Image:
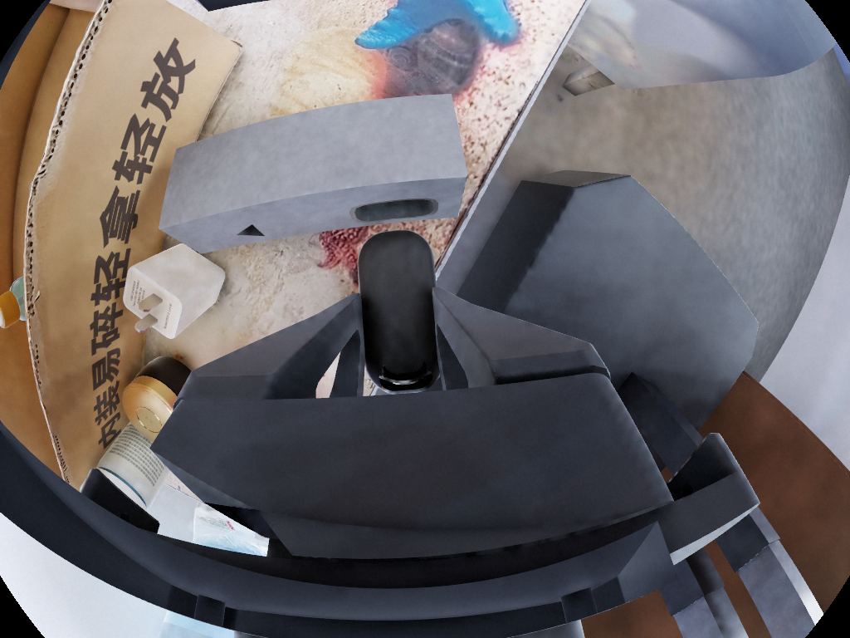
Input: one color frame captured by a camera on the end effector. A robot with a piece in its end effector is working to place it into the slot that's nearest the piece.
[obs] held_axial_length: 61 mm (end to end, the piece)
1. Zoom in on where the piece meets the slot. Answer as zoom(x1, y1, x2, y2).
zoom(240, 160, 550, 470)
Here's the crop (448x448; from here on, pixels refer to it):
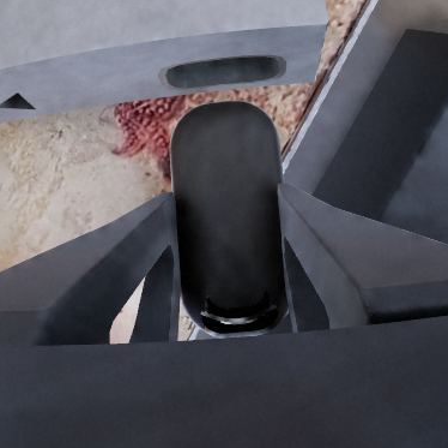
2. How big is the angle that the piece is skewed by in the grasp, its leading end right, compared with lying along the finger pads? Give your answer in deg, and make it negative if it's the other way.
-1
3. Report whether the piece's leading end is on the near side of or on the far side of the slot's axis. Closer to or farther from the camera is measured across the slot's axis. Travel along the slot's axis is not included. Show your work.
Leading end at (221, 104), slot at (222, 72)
Gap along the axis ≈ 8.8 mm
Pushed straight in, it lands at (219, 75)
Its miss has a component of 2.8 px to the far side
Scale that way ≈ 1.65 px/mm
Offset = 2.8 / 1.65 = 1.7 mm
=> Far side
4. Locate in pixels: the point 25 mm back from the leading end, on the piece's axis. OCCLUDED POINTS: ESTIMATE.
(229, 195)
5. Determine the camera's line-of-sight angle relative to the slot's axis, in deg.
63
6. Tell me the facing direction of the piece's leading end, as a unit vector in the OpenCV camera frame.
[-0.10, -0.99, 0.12]
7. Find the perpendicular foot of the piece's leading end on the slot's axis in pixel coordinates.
(224, 101)
